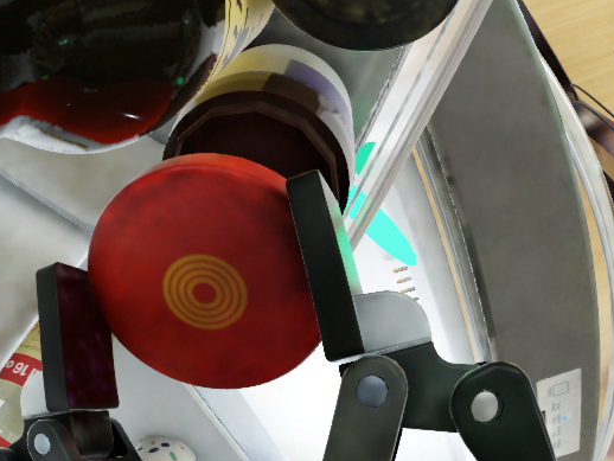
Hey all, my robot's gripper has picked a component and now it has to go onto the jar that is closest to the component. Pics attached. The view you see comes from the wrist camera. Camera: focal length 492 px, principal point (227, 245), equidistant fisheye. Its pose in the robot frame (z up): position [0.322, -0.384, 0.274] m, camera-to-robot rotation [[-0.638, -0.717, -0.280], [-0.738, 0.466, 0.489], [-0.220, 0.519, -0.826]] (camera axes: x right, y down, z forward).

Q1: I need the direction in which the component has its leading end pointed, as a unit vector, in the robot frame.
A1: [-0.07, 0.10, -0.99]
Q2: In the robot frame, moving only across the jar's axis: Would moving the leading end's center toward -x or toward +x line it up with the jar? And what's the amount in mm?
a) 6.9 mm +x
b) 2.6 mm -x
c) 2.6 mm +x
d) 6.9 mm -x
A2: c
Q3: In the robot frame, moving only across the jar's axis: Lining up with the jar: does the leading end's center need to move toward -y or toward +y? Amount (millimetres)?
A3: 5.0 mm -y
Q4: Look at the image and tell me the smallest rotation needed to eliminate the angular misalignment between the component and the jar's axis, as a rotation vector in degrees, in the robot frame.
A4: [-6, -4, 0]
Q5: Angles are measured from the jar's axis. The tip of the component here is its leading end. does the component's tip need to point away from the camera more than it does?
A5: no
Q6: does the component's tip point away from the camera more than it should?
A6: yes
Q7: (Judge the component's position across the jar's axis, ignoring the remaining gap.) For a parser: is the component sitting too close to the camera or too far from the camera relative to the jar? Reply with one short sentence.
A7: It is too far from the camera.
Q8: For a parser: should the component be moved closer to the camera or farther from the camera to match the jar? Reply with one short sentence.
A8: It should be moved closer to the camera.
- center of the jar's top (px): (248, 193)
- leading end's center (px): (214, 272)
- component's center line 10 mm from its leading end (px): (205, 291)
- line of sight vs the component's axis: 31°
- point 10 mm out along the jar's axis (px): (242, 207)
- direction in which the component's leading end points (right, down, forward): [0.19, -0.42, 0.89]
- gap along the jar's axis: 37.5 mm
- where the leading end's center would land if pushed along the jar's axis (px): (242, 207)
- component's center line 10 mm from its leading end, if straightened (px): (204, 295)
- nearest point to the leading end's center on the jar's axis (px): (221, 256)
